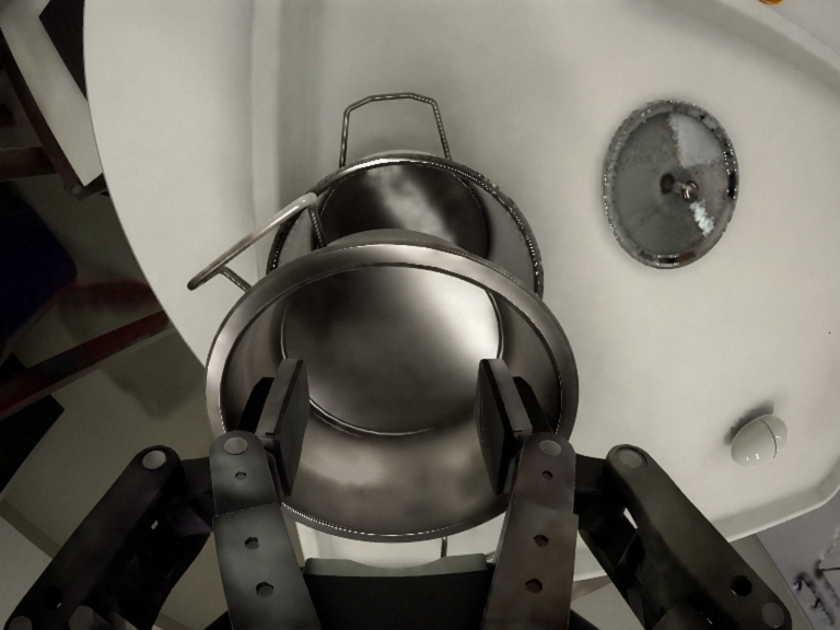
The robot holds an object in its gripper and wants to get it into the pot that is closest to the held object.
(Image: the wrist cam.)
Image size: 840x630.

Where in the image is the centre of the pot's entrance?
(405, 300)
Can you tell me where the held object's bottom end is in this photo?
(391, 347)
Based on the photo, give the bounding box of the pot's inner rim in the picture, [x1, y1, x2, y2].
[275, 164, 535, 406]
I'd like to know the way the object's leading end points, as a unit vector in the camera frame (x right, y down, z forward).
[-0.05, -0.43, 0.90]
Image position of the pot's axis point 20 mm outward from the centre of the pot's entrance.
(407, 328)
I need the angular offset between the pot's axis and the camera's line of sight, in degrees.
24 degrees
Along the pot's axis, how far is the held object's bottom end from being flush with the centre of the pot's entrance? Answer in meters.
0.0028 m
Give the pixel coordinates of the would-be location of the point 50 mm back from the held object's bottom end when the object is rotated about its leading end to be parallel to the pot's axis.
(392, 448)
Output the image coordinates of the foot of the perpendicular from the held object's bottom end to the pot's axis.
(405, 303)
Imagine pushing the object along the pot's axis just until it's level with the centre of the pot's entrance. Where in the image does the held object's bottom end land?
(391, 343)
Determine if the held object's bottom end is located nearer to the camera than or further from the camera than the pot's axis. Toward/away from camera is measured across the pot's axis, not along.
further
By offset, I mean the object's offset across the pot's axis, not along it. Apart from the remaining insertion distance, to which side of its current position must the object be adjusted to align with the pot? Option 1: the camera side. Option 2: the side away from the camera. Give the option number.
1
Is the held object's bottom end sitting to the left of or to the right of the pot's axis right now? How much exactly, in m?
left, 0.0051 m
